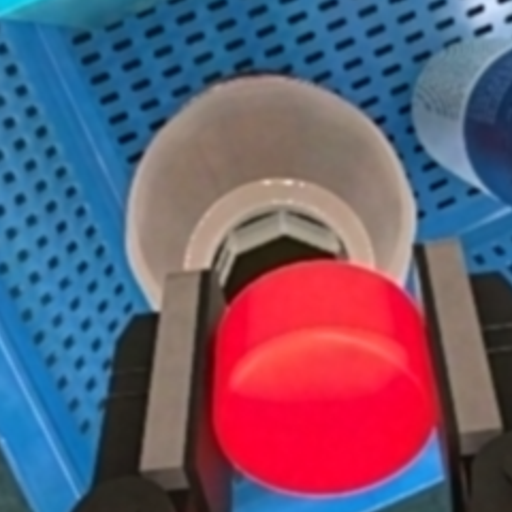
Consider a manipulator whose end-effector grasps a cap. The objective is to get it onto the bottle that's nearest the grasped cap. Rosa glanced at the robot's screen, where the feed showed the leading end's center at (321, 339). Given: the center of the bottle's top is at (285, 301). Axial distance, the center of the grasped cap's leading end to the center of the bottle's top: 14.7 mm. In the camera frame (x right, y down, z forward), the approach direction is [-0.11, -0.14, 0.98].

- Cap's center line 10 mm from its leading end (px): (324, 388)
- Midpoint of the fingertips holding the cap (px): (322, 330)
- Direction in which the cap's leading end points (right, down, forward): [-0.08, -0.55, 0.83]
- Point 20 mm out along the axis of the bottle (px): (291, 335)
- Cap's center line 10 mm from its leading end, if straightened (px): (326, 359)
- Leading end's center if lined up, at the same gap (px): (289, 325)
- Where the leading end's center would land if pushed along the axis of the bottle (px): (314, 314)
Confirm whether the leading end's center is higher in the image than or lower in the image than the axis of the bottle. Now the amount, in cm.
Lower, 0.22 cm
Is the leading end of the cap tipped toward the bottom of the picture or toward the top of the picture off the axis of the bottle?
Up
